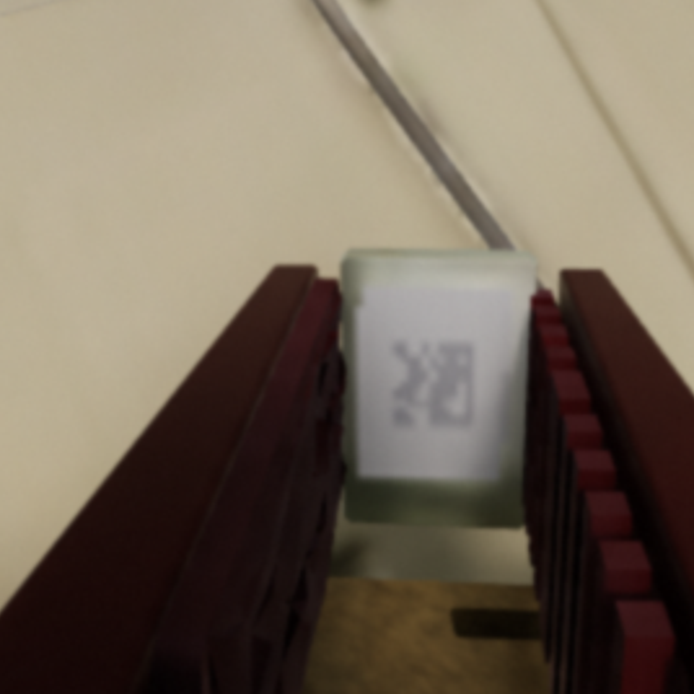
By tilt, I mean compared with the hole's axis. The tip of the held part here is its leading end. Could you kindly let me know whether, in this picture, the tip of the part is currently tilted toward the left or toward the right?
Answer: The tip is tilted toward the right.
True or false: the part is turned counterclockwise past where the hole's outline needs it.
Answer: False
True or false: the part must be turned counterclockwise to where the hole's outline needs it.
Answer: True
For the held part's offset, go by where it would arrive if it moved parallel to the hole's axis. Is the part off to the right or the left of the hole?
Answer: It's off to the left.
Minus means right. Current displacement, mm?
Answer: 11.7 mm
